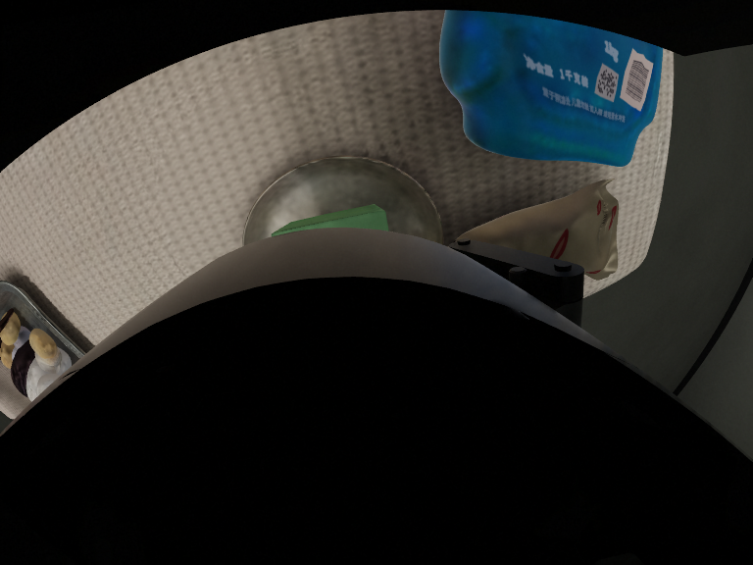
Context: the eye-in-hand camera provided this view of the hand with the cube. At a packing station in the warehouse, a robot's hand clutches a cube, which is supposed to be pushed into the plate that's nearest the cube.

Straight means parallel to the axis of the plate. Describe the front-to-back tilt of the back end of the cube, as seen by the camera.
Leaning toward the camera

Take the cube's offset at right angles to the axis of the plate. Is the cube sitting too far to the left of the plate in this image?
Yes

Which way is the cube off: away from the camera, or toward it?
toward

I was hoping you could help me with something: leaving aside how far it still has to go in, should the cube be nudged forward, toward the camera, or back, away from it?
back

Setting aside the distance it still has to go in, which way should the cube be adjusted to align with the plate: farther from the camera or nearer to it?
Farther
